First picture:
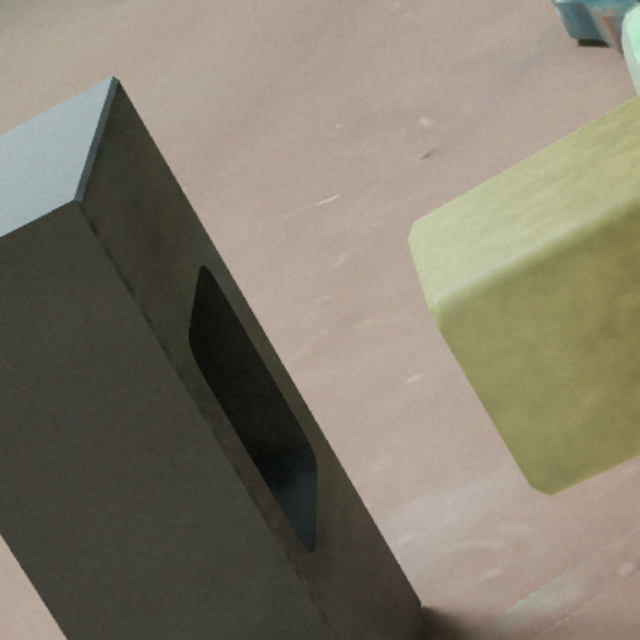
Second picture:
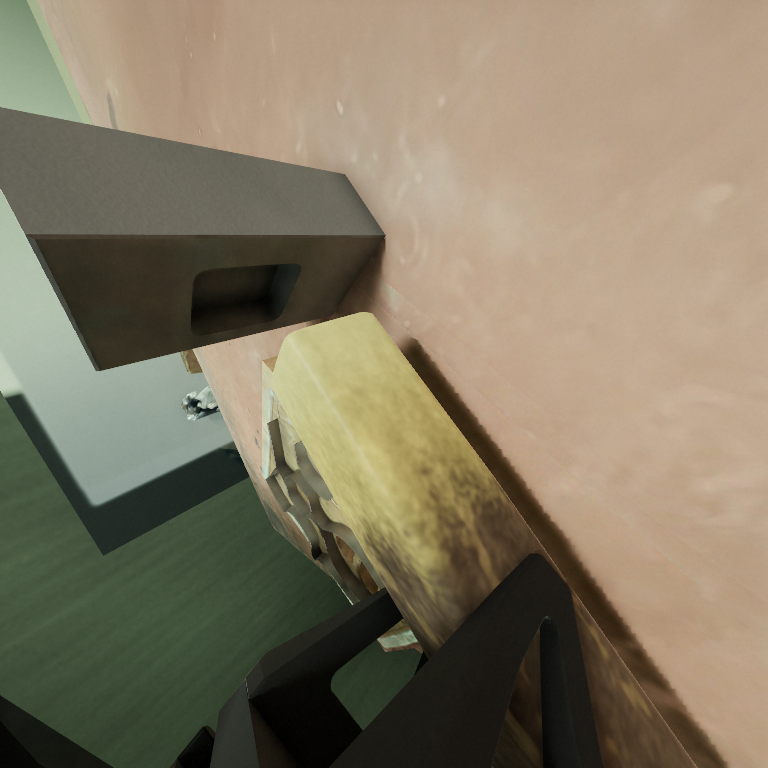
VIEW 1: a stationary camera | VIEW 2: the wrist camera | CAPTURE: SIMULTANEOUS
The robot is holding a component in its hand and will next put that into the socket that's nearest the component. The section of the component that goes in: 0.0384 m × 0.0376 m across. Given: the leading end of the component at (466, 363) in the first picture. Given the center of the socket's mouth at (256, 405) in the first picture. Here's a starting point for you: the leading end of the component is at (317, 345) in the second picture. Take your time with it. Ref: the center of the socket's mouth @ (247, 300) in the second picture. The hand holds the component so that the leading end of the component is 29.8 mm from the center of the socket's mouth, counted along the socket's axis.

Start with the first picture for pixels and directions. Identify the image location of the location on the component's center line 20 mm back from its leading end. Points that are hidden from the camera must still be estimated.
(585, 302)
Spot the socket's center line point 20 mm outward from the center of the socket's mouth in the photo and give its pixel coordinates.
(374, 349)
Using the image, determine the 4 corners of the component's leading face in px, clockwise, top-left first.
(398, 225), (503, 405), (539, 510), (425, 315)
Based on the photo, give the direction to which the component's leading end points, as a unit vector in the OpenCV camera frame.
[-0.86, 0.46, 0.22]
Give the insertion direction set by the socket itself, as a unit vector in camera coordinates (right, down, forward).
[-0.86, 0.43, 0.27]
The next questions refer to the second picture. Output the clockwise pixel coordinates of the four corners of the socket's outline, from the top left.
(192, 270), (305, 262), (279, 319), (190, 338)
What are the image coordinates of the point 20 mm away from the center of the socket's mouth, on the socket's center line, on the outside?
(272, 343)
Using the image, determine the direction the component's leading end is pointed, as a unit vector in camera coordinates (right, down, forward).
[-0.55, -0.82, 0.14]
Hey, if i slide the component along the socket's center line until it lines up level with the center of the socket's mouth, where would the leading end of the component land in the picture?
(279, 283)
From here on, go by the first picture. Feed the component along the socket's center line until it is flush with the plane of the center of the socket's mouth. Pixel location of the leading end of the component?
(293, 444)
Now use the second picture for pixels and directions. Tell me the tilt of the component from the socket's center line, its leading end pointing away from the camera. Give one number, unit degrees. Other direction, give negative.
3
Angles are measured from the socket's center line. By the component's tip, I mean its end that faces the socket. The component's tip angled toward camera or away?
away
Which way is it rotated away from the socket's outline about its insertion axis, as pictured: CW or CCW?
CCW
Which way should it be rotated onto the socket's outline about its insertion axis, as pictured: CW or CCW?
CW
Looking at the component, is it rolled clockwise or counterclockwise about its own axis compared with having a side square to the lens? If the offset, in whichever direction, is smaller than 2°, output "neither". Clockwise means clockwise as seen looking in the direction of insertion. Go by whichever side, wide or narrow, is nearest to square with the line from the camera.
clockwise
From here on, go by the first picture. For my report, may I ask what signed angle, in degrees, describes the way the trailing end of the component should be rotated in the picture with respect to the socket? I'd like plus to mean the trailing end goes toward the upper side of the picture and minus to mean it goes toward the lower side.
-2°
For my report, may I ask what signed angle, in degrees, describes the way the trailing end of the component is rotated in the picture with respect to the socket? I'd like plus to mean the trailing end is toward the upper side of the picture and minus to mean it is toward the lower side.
+2°
